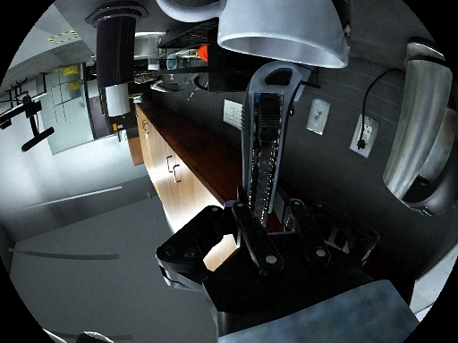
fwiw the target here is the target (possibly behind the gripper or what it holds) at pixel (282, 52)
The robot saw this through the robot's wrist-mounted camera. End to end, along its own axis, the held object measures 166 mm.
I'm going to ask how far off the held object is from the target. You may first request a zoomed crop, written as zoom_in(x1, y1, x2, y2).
zoom_in(208, 0, 458, 250)
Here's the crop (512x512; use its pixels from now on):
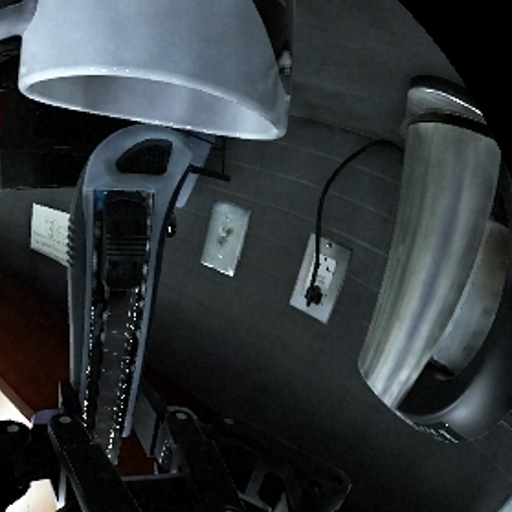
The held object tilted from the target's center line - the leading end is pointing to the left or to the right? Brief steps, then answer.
Leading end at (149, 124)
50 mm back along its center line: (142, 253)
If it were straight, that would be at (131, 251)
The difference has a component of 11.4 px to the right
At about 2.56 px/mm, that's 11.4 / 2.56 = 4.5 mm
Its rear end leans asin(4.5 / 50) = 5° that way, so its leading end points to the left
=> left
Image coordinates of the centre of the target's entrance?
(152, 106)
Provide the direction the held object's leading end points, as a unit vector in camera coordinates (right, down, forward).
[-0.01, -0.86, -0.51]
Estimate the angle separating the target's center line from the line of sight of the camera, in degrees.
81
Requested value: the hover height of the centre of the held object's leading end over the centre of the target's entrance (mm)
5.2
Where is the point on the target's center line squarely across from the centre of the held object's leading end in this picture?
(150, 121)
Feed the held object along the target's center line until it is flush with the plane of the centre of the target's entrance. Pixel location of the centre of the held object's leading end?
(150, 111)
